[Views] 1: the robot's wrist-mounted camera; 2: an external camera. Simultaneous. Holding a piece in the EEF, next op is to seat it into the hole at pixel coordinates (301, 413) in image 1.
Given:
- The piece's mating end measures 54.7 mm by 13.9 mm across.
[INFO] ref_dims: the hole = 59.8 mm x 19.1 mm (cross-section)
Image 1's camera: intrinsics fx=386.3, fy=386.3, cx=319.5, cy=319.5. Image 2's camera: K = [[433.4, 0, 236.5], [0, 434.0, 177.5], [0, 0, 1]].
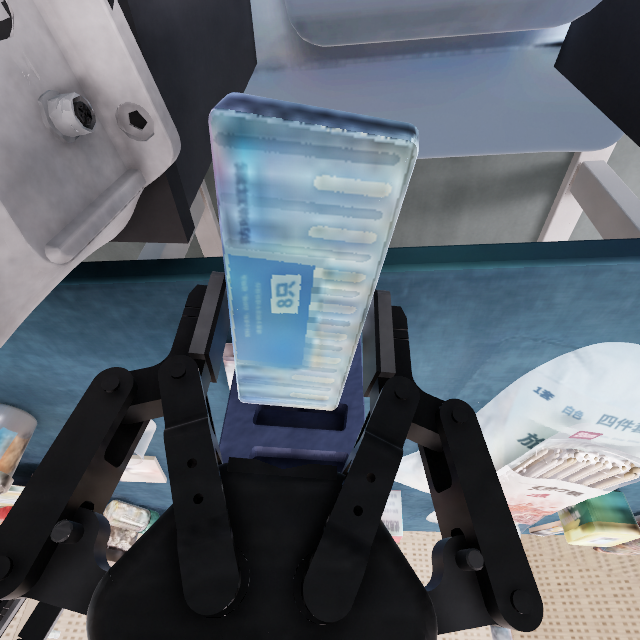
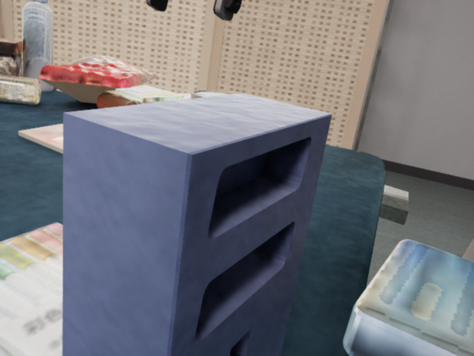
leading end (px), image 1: (291, 397)
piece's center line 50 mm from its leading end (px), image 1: (297, 342)
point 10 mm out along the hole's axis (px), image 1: (302, 406)
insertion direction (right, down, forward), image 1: [-0.10, 0.65, 0.76]
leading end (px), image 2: (372, 284)
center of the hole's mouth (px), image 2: (252, 273)
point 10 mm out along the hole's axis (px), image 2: (279, 286)
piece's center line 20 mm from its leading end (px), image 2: (444, 314)
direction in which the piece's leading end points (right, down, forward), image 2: [-0.84, -0.29, 0.47]
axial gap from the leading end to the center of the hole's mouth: 35.4 mm
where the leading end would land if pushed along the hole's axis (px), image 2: (267, 242)
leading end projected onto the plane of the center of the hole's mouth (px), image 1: (288, 425)
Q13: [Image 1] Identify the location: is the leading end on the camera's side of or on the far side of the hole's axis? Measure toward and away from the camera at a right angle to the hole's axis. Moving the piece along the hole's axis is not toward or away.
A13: camera's side
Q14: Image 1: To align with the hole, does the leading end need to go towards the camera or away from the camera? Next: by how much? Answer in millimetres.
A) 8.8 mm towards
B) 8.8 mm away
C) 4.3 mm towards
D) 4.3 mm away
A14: B
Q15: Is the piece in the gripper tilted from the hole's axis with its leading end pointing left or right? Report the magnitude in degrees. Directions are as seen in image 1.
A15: left, 0.7 deg
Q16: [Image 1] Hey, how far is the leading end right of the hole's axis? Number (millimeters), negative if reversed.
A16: -7.3
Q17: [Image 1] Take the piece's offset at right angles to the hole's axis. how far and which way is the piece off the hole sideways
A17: 7.3 mm left
